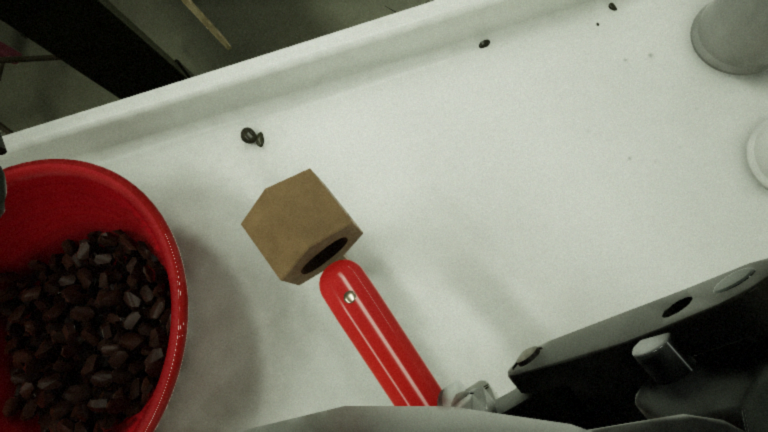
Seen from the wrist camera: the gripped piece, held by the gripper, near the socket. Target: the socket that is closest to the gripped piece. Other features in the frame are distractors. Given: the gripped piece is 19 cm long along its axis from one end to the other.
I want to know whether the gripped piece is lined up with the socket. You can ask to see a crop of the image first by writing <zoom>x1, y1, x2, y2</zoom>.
<zoom>250, 212, 470, 432</zoom>
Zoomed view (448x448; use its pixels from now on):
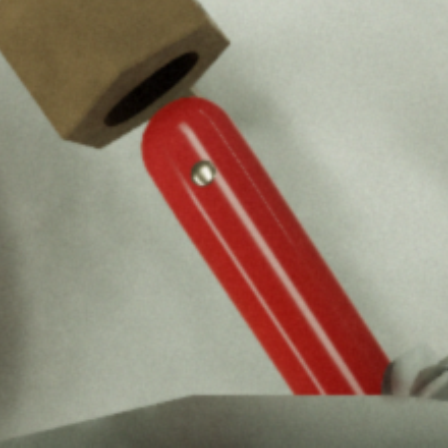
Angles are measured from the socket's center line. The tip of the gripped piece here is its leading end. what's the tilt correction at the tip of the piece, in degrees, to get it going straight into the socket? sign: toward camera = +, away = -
+10°
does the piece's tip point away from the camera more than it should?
yes
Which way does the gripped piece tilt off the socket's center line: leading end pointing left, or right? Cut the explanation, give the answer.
right
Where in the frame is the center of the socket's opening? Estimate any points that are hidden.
(152, 89)
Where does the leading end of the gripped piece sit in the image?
(165, 108)
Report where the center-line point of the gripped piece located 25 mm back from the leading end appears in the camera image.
(238, 219)
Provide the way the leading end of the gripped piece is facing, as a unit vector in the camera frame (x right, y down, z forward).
[-0.55, -0.71, 0.44]
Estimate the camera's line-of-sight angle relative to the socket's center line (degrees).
73 deg
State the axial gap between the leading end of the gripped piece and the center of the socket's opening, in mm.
4.0 mm
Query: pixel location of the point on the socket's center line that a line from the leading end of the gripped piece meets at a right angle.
(164, 106)
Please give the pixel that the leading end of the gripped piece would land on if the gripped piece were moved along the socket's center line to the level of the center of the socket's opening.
(153, 91)
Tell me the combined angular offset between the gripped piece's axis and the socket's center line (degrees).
10 deg
